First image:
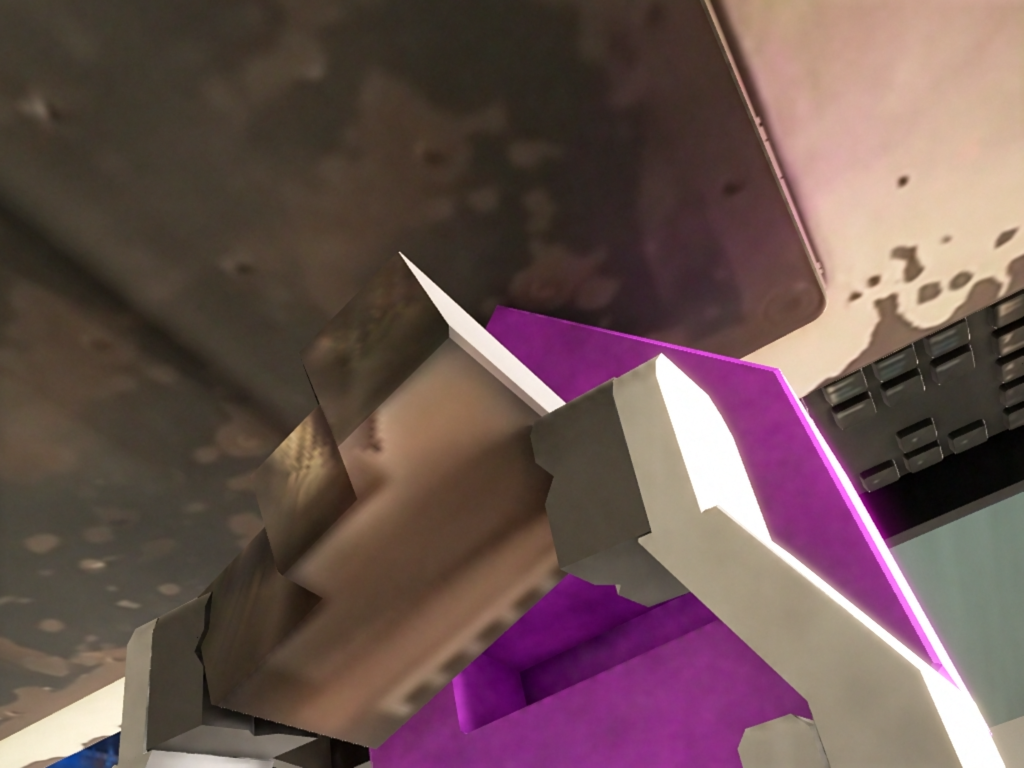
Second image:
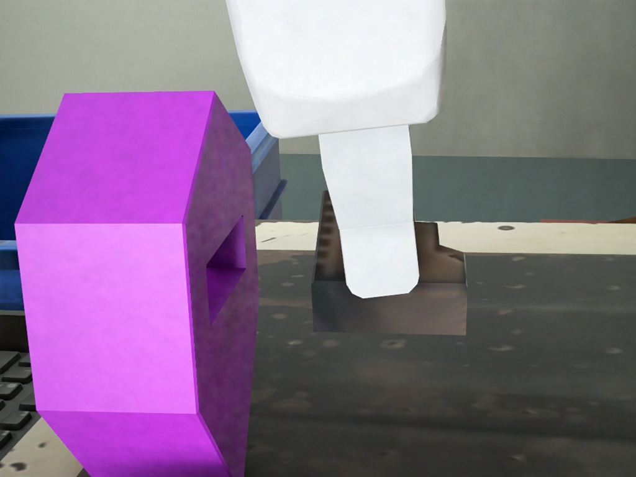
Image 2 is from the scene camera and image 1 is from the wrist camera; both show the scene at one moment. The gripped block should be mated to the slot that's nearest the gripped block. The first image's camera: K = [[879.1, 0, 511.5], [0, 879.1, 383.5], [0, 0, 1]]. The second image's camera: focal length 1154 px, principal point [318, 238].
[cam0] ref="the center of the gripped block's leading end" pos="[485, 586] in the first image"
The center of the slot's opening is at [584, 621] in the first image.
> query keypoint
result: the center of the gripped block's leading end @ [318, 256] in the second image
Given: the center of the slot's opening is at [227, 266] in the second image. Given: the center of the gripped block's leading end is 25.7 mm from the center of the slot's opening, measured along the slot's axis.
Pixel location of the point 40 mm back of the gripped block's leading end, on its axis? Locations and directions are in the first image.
[252, 463]
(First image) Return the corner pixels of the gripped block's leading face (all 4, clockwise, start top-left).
[344, 657], [590, 425], [651, 503], [376, 754]
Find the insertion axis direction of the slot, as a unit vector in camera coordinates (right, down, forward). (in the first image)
[0.52, 0.48, 0.70]
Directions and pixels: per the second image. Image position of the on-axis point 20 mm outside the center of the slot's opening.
[297, 267]
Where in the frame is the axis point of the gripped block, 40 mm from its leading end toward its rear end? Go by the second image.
[461, 257]
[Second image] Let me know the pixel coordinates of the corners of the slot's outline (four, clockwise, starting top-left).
[243, 214], [246, 267], [210, 326], [205, 265]
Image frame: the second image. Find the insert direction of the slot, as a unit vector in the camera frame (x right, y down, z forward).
[-0.99, 0.00, 0.14]
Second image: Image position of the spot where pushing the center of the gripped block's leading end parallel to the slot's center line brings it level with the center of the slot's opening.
[228, 256]
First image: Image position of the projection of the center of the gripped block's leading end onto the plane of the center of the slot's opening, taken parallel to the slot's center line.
[577, 640]
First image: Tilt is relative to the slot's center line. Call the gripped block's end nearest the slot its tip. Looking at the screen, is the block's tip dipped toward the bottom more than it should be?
No
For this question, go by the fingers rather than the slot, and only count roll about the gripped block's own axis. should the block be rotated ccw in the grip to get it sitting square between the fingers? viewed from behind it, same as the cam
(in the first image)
no
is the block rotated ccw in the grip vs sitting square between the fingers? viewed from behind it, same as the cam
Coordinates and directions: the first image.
yes
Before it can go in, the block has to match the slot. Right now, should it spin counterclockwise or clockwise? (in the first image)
clockwise
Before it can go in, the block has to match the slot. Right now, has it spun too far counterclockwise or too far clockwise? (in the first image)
counterclockwise
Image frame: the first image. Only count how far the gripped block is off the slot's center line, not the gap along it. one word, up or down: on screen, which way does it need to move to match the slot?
up
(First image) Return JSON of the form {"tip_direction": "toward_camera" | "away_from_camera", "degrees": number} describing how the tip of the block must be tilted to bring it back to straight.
{"tip_direction": "away_from_camera", "degrees": 2.9}
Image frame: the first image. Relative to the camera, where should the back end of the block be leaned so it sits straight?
Toward the camera
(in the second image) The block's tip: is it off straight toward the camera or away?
Toward, by 3.5°.
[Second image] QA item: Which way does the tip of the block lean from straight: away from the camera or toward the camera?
The tip leans 3.5° toward the camera.
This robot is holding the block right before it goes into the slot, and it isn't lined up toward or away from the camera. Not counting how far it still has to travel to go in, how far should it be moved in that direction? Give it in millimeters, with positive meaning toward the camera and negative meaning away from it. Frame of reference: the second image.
+1.2 mm
